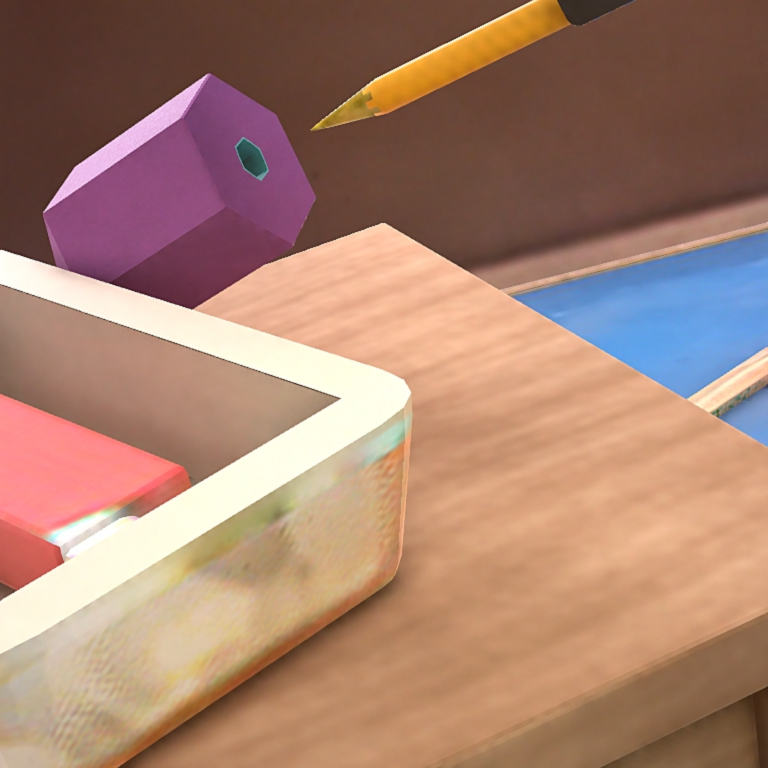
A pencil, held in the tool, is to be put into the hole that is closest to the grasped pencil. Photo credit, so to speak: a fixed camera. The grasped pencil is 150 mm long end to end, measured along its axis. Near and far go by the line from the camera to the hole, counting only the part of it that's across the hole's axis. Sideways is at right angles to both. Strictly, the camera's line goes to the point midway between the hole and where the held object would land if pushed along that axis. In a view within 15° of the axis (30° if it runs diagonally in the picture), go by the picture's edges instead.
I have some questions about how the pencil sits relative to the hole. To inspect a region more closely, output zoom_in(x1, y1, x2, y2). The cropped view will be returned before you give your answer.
zoom_in(150, 0, 460, 310)
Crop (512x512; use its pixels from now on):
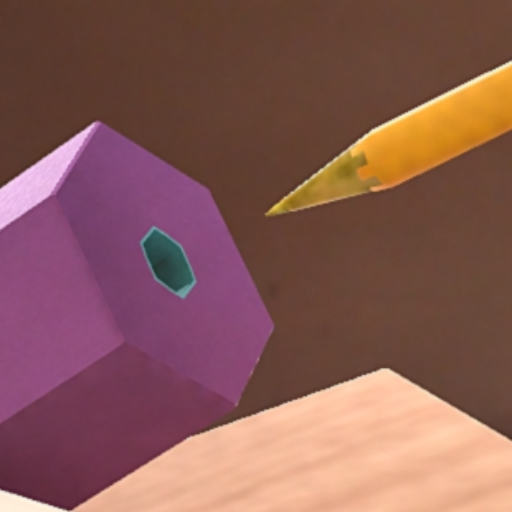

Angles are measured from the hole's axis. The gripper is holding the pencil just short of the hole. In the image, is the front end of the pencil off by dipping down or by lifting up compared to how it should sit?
up

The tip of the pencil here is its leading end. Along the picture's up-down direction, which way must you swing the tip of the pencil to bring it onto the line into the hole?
Downward

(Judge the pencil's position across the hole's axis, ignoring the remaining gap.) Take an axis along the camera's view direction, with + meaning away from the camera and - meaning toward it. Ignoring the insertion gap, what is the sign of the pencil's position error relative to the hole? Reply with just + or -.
-

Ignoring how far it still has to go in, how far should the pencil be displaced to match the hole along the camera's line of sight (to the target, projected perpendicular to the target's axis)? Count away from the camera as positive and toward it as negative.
+5.2 mm

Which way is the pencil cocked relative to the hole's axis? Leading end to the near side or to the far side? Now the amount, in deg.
near side, 6 deg
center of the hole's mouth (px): (168, 262)
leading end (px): (266, 215)
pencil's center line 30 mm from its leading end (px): (453, 123)
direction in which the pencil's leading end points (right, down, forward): [-0.85, 0.36, 0.39]
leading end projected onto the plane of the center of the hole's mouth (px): (161, 284)
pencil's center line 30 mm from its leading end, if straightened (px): (433, 105)
